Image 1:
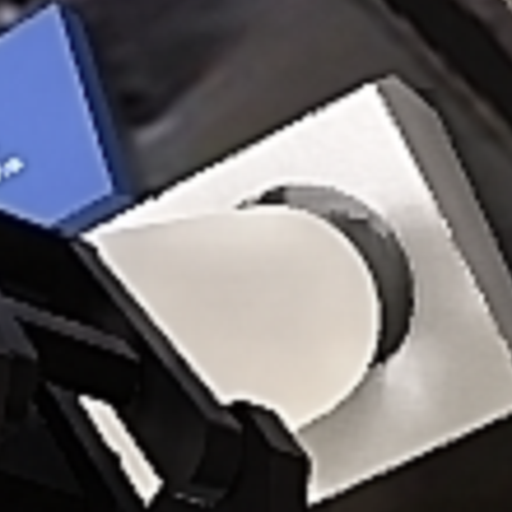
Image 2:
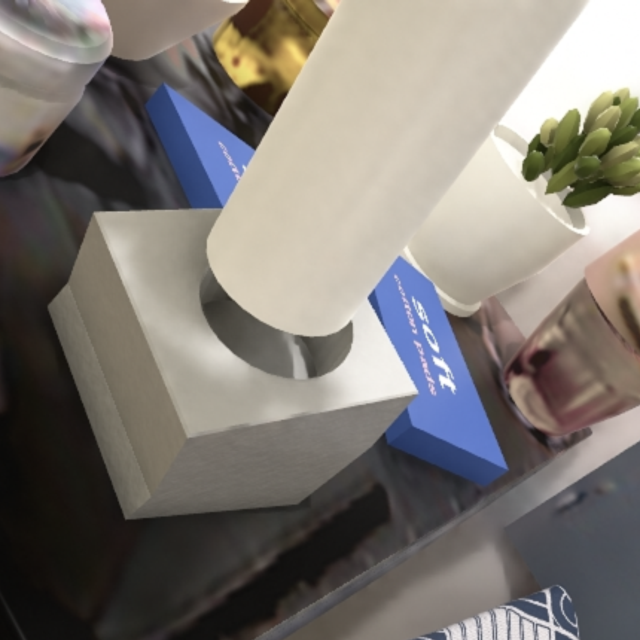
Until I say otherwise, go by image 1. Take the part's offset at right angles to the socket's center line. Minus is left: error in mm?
-4 mm
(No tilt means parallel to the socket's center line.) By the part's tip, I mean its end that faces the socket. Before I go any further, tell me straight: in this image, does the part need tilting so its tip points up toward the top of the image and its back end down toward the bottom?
Yes
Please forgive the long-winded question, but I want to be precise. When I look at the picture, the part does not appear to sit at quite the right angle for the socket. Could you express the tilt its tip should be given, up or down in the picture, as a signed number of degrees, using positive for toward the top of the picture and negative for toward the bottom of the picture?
+3°
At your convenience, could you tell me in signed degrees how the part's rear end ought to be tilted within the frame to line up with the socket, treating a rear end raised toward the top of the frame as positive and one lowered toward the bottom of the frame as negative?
-3°
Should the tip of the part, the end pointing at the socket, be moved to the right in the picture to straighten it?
No
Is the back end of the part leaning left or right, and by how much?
Left, 6°
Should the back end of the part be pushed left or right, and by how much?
Right, 6°
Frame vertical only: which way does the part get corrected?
Toward the top
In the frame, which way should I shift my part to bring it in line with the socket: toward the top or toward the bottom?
top
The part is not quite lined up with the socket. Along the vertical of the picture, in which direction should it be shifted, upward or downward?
Upward
